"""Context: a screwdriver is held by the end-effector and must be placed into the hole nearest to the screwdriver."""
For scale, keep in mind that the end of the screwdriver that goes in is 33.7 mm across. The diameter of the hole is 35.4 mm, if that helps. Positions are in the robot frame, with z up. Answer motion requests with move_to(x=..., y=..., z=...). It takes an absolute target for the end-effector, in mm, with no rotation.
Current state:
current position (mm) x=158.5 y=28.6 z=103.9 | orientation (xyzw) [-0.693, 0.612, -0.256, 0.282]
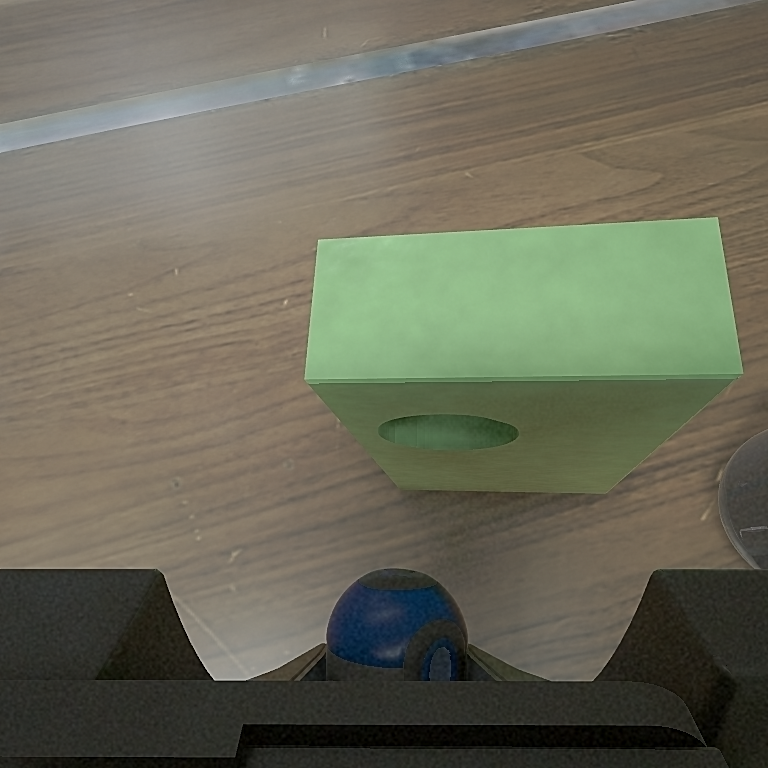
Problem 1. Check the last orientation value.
[-0.693, 0.612, -0.256, 0.282]
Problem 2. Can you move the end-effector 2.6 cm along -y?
move_to(x=158.5, y=2.6, z=103.9)
